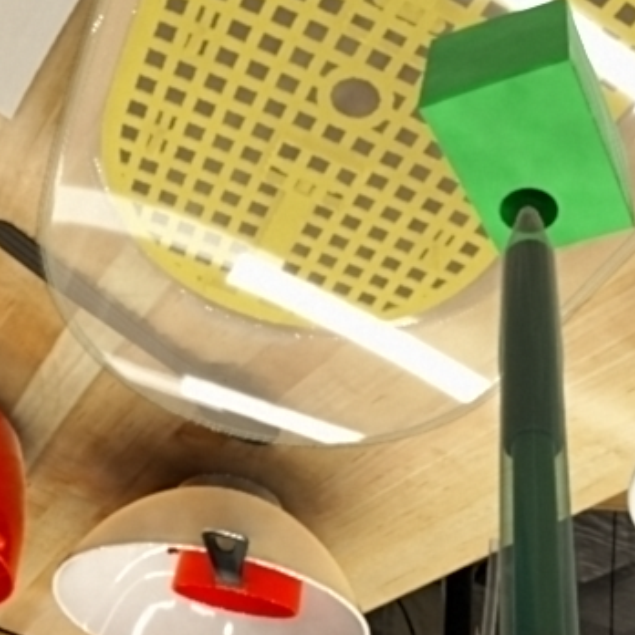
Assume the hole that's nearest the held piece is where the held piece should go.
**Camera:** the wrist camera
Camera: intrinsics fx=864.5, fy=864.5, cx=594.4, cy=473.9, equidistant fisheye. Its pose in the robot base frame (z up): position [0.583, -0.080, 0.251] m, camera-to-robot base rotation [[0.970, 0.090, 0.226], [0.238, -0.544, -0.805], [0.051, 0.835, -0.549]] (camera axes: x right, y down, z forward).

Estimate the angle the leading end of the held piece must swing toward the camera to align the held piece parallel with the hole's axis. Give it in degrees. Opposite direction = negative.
7
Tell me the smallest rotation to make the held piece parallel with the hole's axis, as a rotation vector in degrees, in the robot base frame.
[7, 1, 0]
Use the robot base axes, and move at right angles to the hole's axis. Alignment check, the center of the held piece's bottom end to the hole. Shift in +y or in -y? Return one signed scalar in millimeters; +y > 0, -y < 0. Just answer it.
-8.2
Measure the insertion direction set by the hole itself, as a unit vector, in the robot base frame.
[0.00, 0.00, -1.00]
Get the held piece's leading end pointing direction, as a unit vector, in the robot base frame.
[0.02, -0.13, -0.99]
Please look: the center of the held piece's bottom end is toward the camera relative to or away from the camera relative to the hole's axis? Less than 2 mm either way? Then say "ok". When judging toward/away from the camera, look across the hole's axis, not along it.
Toward
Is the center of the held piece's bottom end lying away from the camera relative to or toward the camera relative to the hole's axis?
Toward
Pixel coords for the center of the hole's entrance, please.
(528, 210)
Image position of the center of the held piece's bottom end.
(528, 210)
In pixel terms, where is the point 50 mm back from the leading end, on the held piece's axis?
(530, 368)
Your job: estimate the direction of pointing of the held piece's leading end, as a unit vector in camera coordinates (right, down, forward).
[-0.07, -0.76, 0.65]
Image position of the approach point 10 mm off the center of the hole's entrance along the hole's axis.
(528, 239)
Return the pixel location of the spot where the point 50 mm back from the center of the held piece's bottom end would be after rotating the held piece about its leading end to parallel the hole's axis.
(528, 393)
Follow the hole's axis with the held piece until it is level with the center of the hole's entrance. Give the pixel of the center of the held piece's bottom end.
(528, 182)
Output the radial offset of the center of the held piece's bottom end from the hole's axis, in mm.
8.3 mm
